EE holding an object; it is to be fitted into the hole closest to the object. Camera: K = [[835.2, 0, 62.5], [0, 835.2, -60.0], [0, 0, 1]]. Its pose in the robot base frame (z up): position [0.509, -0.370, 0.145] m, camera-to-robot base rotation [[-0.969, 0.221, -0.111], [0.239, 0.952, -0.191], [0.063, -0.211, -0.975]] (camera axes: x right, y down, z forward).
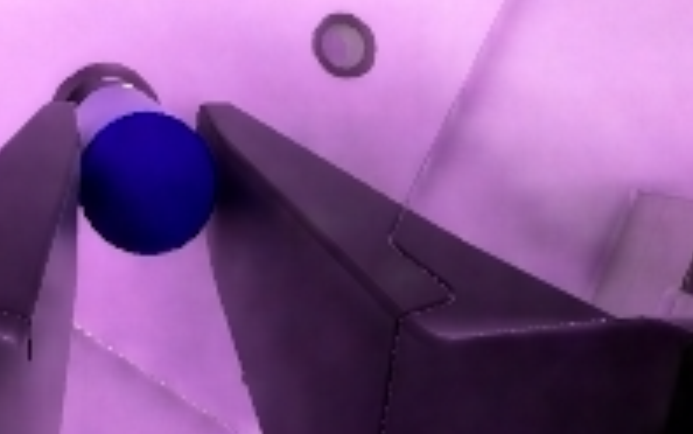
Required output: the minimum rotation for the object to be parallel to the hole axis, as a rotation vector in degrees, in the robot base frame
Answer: [5, -5, 0]
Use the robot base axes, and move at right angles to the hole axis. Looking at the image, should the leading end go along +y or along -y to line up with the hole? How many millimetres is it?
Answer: -y, 1.7 mm
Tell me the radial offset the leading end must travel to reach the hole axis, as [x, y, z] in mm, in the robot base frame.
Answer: [0.2, -1.7, 0.0]
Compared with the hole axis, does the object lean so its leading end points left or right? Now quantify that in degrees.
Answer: right, 3°
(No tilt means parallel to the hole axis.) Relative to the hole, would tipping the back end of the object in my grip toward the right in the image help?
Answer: Yes
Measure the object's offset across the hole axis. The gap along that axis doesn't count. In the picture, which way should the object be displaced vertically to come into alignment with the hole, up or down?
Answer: Up
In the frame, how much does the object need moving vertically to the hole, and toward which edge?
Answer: 1.6 mm, toward the top edge
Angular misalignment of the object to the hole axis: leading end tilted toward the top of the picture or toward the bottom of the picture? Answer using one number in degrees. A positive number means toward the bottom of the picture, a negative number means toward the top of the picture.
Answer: -6
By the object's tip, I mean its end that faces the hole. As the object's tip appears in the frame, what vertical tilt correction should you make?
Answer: Tip tilted down
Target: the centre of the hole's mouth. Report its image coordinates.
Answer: [105, 122]
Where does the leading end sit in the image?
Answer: [117, 132]
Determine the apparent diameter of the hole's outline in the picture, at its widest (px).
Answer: 94 px
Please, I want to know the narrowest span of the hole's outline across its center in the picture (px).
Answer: 89 px
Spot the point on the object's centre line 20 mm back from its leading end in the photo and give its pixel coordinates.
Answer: [127, 148]
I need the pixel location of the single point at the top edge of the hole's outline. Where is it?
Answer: [105, 76]
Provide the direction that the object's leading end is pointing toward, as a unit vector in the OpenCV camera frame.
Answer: [-0.01, 0.11, 0.99]
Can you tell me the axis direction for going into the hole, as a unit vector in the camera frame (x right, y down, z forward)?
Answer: [-0.06, 0.21, 0.98]
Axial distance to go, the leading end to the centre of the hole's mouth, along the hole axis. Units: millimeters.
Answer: Unclear when looking along the axis: about 7 to 24 mm. A look from the side would settle it.
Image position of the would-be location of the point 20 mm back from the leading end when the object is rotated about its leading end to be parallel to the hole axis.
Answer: [134, 134]
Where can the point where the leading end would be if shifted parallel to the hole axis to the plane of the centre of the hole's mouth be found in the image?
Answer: [108, 131]
